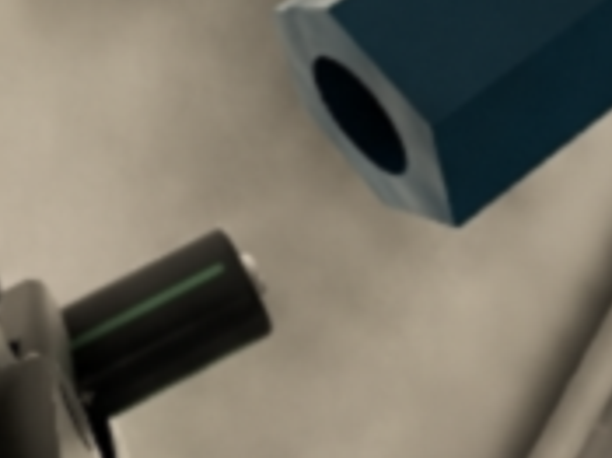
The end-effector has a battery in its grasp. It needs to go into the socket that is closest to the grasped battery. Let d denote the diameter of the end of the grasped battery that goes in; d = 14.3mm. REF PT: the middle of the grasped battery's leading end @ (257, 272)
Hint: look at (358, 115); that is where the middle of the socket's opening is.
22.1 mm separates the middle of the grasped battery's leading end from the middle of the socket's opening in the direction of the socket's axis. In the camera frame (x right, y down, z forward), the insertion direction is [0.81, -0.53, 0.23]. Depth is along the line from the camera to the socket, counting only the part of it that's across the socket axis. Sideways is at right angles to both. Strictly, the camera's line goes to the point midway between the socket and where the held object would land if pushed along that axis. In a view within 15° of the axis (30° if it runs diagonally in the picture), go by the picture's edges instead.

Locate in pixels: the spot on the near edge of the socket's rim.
(377, 99)

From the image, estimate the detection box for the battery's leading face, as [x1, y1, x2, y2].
[232, 221, 284, 324]

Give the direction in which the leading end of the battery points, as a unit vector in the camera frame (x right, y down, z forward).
[0.90, -0.44, 0.07]

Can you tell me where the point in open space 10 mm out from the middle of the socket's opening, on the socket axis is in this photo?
(296, 160)

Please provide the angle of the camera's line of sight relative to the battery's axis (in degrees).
87°

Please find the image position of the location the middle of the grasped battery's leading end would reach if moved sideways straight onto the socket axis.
(218, 216)

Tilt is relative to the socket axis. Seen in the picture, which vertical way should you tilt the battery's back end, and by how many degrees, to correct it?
Down, 9°

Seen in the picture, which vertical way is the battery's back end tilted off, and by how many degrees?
Up, 9°

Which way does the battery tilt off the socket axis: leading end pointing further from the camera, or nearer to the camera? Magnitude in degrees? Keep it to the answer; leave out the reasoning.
Nearer, 8°
